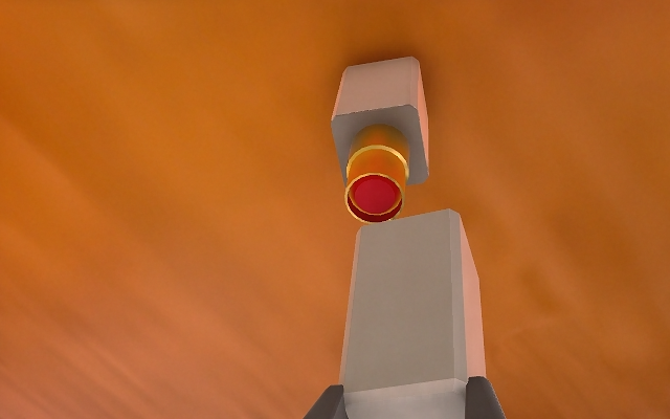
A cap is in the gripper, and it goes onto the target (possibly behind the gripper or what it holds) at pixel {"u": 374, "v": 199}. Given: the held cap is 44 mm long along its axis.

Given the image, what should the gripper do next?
Tilt the cap's rear end 6.4° closer to the camera, pivoting on its leading end. Shift the cap 10 mm left and 6 mm closer to the camera. Then slide it straight on.

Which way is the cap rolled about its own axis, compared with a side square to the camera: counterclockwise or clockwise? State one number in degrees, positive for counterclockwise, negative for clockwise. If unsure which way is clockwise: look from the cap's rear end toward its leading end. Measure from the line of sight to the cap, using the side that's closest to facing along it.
15.7
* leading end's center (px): (418, 256)
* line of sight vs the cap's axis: 41.1°
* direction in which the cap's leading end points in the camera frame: [0.10, -0.61, 0.79]
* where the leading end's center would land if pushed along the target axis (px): (419, 224)
